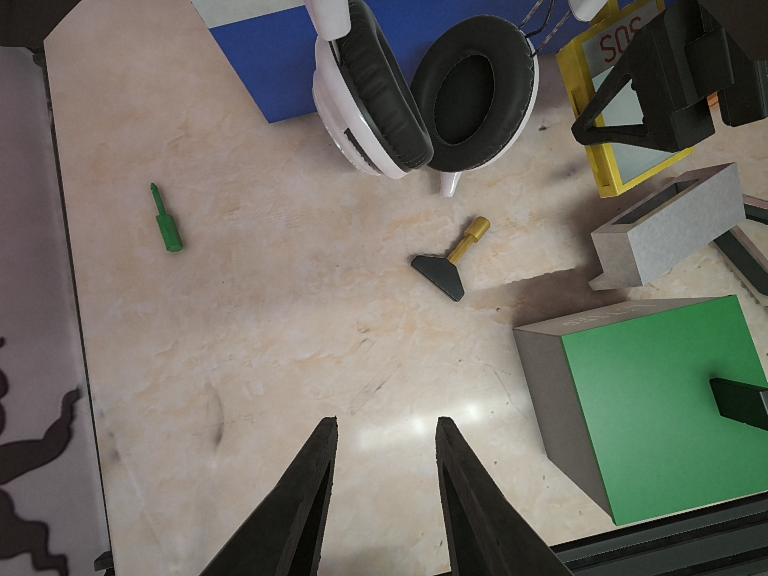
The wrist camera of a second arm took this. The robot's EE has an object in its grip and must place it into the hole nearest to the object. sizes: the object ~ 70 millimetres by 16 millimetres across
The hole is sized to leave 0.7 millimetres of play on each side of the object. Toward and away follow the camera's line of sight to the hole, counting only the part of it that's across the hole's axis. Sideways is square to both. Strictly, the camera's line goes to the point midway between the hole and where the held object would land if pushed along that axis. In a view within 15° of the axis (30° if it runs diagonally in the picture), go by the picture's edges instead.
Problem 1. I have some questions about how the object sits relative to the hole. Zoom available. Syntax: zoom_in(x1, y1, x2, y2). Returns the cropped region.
zoom_in(420, 0, 750, 330)
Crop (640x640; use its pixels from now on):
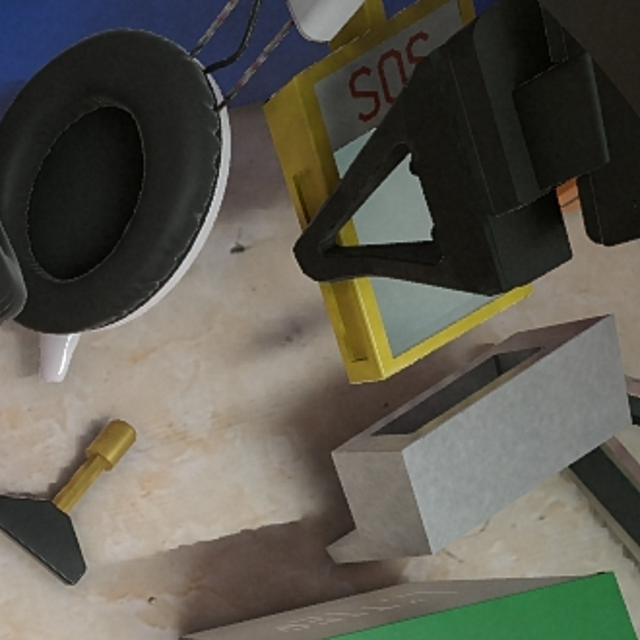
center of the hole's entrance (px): [455, 392]
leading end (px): [437, 340]
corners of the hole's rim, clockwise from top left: [368, 436], [494, 354], [548, 345], [411, 433]
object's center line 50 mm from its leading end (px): [407, 225]
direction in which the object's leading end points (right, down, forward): [0.50, 0.83, 0.24]
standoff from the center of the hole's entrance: 2.33 cm
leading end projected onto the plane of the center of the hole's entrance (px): [450, 389]
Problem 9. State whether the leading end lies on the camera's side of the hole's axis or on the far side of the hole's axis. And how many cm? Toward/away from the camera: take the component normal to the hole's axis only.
Can't tell exactly from this view: probably between 0.20 cm to the far side and 1.30 cm to the far side. A closer look or another angle would help.
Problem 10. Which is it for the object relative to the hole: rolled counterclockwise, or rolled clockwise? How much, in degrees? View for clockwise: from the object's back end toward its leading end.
clockwise, 4°
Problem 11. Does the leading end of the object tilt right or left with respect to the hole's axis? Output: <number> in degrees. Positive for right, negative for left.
0
